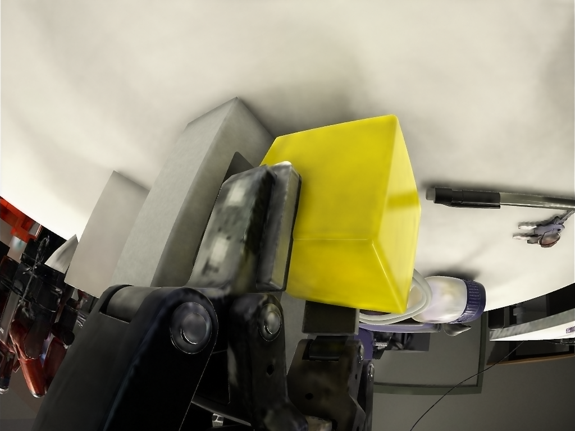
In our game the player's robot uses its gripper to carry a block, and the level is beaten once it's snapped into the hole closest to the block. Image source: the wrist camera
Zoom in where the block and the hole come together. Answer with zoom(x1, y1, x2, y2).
zoom(150, 80, 470, 400)
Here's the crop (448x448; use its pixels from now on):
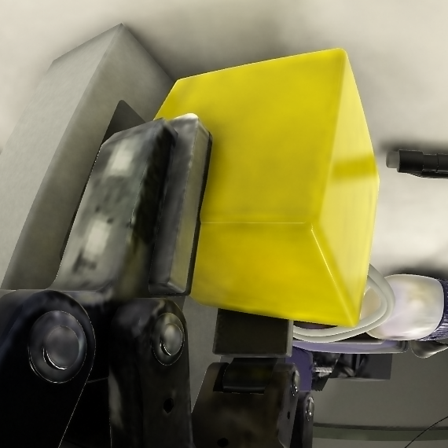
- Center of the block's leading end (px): (187, 195)
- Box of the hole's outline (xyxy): [57, 97, 210, 319]
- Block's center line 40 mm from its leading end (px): (320, 194)
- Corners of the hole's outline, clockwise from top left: (120, 97), (210, 186), (180, 319), (57, 259)
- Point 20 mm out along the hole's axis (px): (207, 209)
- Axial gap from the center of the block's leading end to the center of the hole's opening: 10 mm
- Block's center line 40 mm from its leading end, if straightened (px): (320, 179)
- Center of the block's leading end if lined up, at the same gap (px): (178, 212)
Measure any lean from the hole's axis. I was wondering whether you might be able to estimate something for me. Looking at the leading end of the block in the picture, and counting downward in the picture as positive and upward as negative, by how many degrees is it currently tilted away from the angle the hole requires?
-5°
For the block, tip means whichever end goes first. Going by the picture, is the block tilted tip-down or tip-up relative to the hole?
tip-up
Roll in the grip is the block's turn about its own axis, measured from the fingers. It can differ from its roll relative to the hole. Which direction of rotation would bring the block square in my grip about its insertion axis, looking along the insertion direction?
Counterclockwise
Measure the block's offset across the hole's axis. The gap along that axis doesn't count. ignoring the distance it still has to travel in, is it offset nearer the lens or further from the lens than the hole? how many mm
further from the lens, 5 mm
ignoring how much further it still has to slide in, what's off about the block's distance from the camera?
it's too far
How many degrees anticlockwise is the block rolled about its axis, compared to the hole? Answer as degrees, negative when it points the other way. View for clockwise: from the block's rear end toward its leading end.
-7
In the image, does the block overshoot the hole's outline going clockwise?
Yes.
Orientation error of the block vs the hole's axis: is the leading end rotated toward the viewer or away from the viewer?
Away
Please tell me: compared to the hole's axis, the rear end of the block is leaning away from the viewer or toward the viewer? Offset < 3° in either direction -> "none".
none
